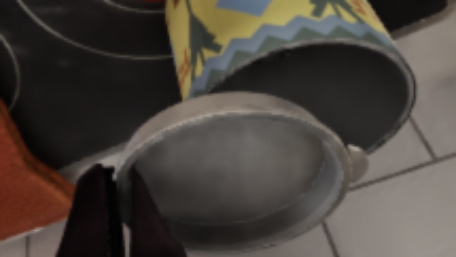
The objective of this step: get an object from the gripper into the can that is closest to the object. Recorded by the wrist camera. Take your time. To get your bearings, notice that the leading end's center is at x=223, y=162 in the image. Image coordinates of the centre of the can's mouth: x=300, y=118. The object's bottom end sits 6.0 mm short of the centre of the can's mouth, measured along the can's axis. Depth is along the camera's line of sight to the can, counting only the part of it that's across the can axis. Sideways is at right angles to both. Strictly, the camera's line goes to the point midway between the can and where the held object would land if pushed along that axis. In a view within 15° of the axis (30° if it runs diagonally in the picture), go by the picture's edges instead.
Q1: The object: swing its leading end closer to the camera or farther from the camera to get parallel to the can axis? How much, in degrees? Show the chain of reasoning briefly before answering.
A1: If it were straight, the object would be seen about 57° from end-on
It's seen about 54° from end-on
Its back end leans 57 - 54 = 3° closer to the camera, so its leading end points farther from the camera
So: Closer, 3°
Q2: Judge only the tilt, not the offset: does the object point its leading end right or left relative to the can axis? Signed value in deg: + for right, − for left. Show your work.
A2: Leading end at x=223, y=162
10 mm back along its center line: x=230, y=193
If it were straight, that would be at x=231, y=194
The difference has a component of 0.7 px left
At about 3.7 px/mm, that's 0.7 / 3.7 = 0.2 mm
Its back end leans asin(0.2 / 10) = 1° that way, so its leading end points right
So: 1
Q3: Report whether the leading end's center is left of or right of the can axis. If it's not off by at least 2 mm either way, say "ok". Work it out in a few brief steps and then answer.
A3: Leading end at x=223, y=162, can at x=300, y=118
Gap along the axis ≈ 6.0 mm
Pushed straight in, it lands at x=218, y=145
Its miss has a component of 86.3 px left
Scale that way ≈ 3.54 px/mm
Offset = 86.3 / 3.54 = 24.4 mm
So: Left
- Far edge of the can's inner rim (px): x=314, y=173
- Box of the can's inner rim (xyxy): [197, 44, 408, 177]
